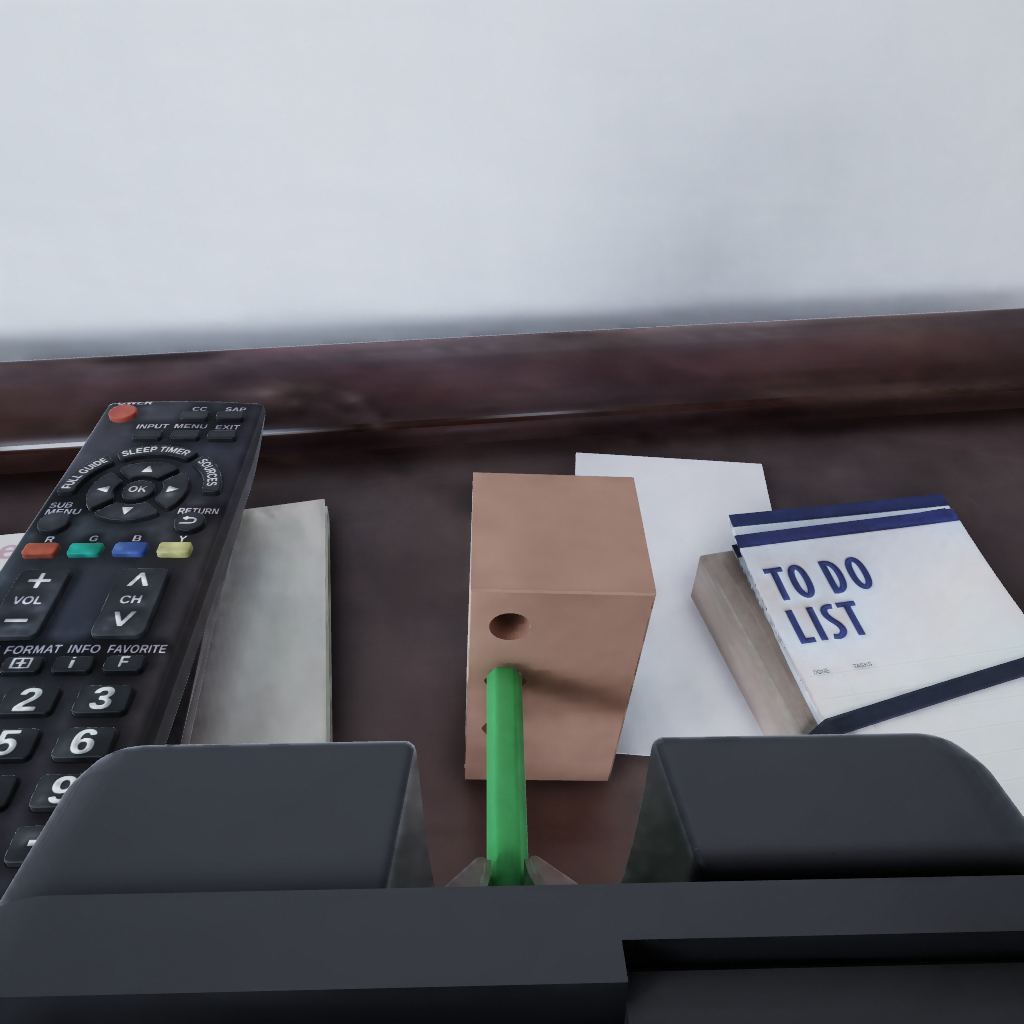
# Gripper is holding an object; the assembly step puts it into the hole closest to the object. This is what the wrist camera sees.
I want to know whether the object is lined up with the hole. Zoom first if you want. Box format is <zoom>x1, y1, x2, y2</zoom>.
<zoom>420, 610, 630, 820</zoom>
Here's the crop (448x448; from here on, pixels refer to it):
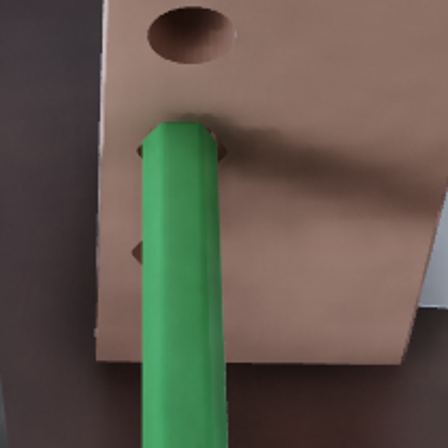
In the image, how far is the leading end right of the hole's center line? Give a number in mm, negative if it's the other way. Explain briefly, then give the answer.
Leading end at (179,139), hole at (182,151)
Gap along the axis ≈ 1.0 mm
Pushed straight in, it lands at (179,131)
Its miss has a component of 2.3 px left
Scale that way ≈ 9.51 px/mm
Offset = 2.3 / 9.51 = 0.2 mm
=> -0.2
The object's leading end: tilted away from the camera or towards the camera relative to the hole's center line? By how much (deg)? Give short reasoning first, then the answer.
If it were straight, the object would be seen about 53° from end-on
It's seen about 55° from end-on
Its back end leans 55 - 53 = 2° away from the camera, so its leading end points towards the camera
=> towards, 2 deg
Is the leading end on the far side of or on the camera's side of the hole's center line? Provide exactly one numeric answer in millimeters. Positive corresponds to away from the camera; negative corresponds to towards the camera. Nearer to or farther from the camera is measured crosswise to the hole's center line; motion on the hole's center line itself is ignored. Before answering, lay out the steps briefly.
Leading end at (179,139), hole at (182,151)
Gap along the axis ≈ 1.0 mm
Pushed straight in, it lands at (179,131)
Its miss has a component of 20.2 px towards the camera
Scale that way ≈ 5.78 px/mm
Offset = 20.2 / 5.78 = 3.5 mm
=> -3.5
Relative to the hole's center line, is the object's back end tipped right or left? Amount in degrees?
0 deg
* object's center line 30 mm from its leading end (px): (184,410)
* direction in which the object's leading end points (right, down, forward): [-0.02, -0.69, 0.72]
